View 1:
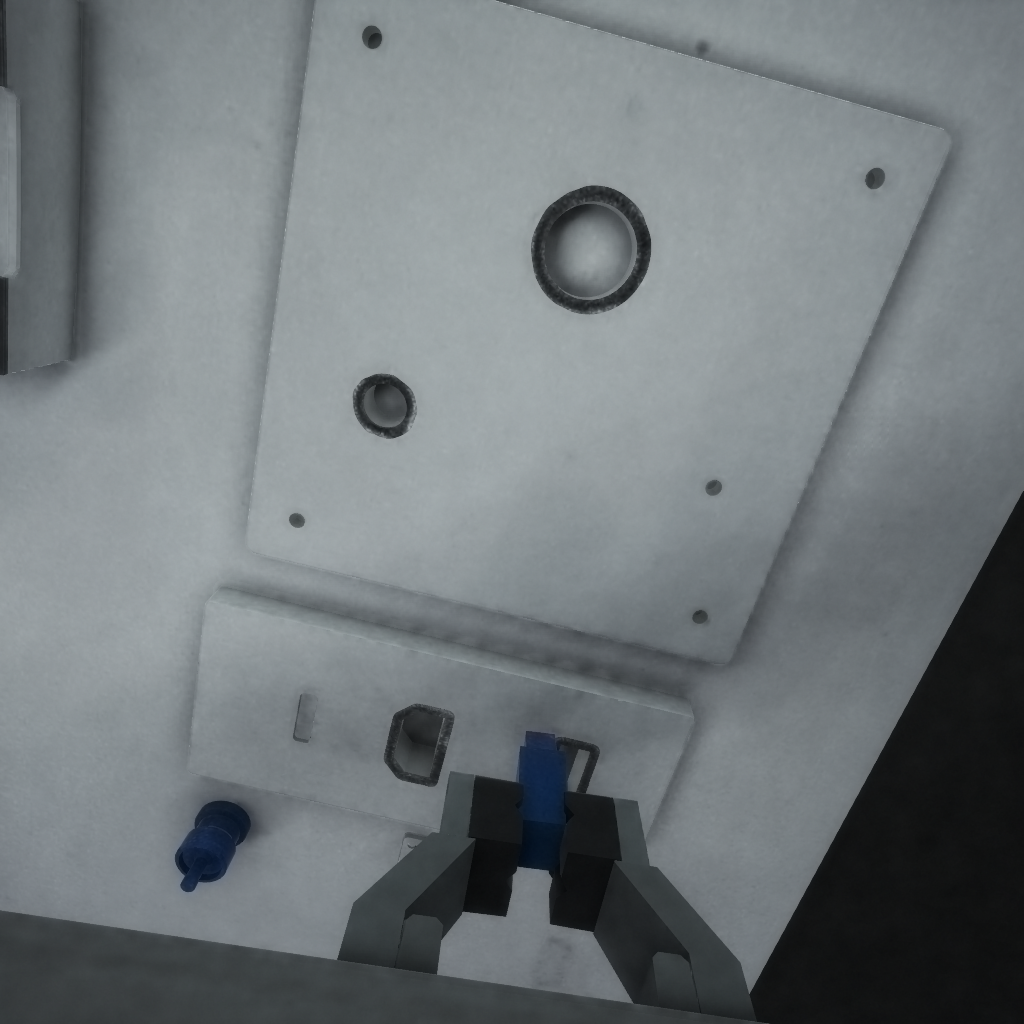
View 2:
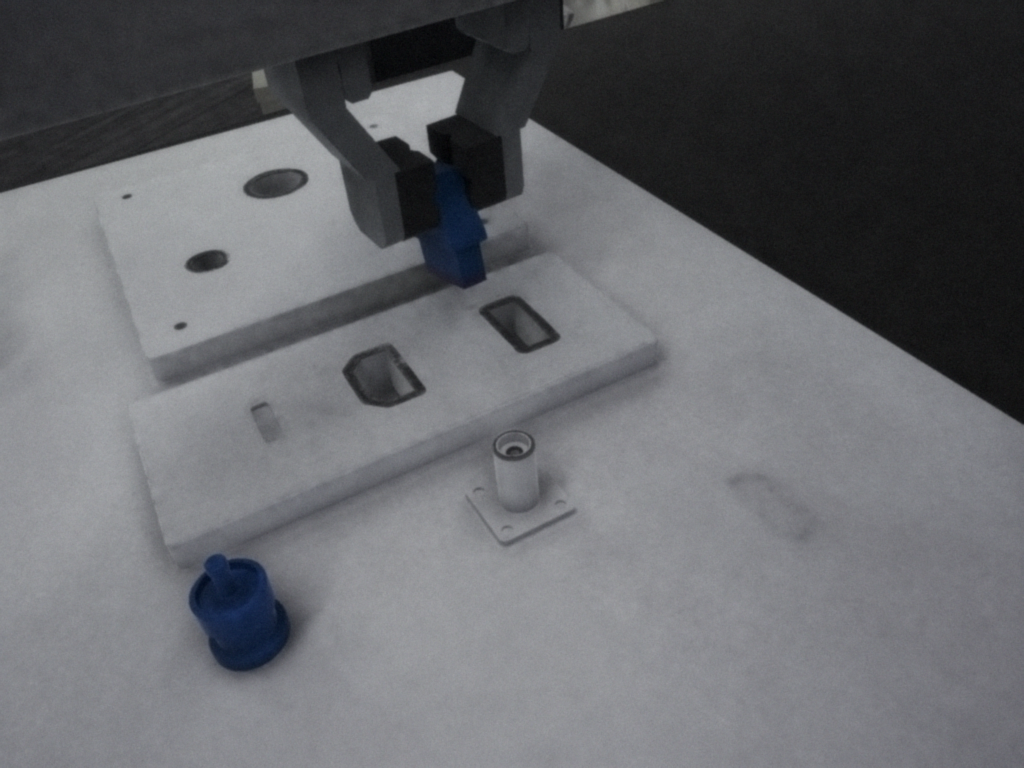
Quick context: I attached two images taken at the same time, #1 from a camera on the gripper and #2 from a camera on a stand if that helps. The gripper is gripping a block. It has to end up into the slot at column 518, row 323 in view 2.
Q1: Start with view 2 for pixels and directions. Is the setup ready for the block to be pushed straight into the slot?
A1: Not yet. Swing the block's tail end 4.9 deg right and 9.6 deg towards the camera, pivoting on its leading end. Turn it 6.9 deg clockwise, as seen from its tail end. Move the block 13.8 mm right and 5.9 mm towards the camera. Then guide it straight in.
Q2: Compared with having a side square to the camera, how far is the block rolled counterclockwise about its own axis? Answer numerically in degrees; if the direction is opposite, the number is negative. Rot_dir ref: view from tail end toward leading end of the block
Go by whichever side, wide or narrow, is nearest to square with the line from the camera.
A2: 26.5
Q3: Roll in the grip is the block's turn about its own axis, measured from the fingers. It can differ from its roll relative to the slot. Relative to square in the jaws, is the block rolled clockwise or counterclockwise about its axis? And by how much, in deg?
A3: 2.4 deg counterclockwise
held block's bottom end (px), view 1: (535, 769)
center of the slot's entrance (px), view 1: (564, 779)
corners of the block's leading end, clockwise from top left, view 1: (525, 730), (555, 733), (544, 807), (515, 804)
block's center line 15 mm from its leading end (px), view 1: (537, 809)
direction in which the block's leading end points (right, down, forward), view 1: [0.01, -0.18, 0.98]
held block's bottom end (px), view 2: (456, 276)
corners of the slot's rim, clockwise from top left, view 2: (487, 310), (512, 300), (552, 336), (524, 347)
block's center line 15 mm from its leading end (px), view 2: (442, 218)
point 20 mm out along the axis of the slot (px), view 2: (512, 253)
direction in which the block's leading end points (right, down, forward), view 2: [0.18, 0.85, 0.50]
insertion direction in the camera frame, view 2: [0.08, 0.77, 0.64]
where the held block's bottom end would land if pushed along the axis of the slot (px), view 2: (462, 316)
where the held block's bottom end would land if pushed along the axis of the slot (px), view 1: (535, 734)
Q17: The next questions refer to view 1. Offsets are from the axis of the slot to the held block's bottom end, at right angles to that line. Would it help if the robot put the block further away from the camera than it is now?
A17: Yes
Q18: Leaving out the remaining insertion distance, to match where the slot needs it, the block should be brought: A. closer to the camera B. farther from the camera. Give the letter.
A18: B
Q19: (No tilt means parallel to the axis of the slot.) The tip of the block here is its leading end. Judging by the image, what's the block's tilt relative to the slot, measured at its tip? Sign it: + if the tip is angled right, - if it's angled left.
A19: -2.2°
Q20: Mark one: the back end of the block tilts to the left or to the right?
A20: right
